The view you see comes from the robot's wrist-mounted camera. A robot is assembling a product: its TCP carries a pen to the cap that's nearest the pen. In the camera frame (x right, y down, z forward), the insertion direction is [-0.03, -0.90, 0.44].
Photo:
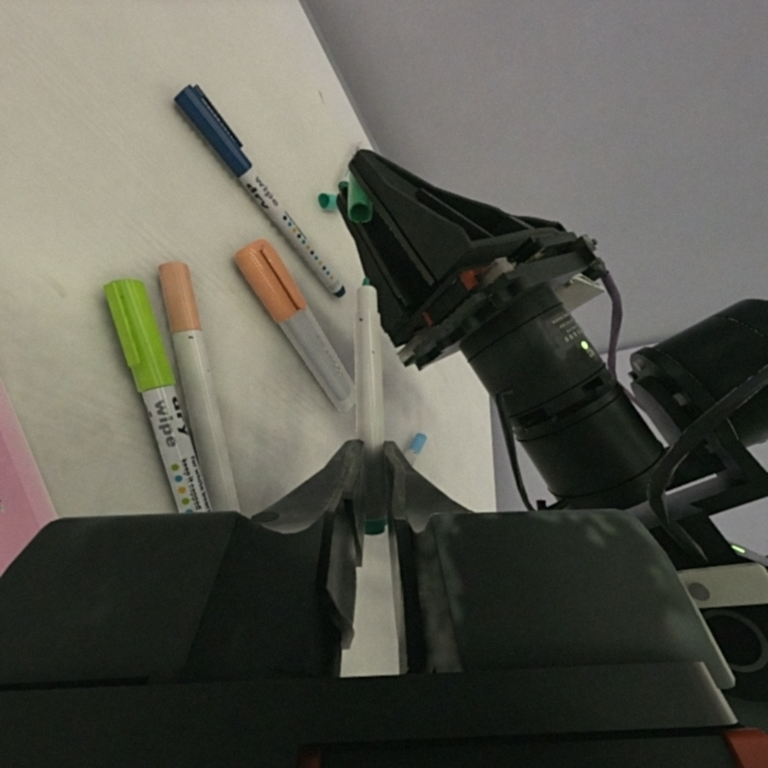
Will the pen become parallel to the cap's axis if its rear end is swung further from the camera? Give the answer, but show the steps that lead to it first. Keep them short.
If it were straight, the pen would be seen about 46° from end-on
It's seen about 62° from end-on
Its rear end leans 62 - 46 = 16° further from the camera, so its leading end points nearer to the camera
Answer: no

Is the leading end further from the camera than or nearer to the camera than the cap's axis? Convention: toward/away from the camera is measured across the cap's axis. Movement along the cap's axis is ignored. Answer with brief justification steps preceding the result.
Leading end at x=365, y=277, cap at x=360, y=212
Gap along the axis ≈ 35.0 mm
Pushed straight in, it lands at x=365, y=225
Its miss has a component of 12.5 px further from the camera
Scale that way ≈ 1.76 px/mm
Offset = 12.5 / 1.76 = 7.1 mm
Answer: further

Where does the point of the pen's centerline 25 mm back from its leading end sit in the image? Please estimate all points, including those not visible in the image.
x=367, y=328

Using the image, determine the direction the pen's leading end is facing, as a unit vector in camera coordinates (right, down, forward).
[-0.04, -0.98, 0.18]

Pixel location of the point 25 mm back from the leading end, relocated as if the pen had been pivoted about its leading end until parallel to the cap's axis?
x=366, y=321
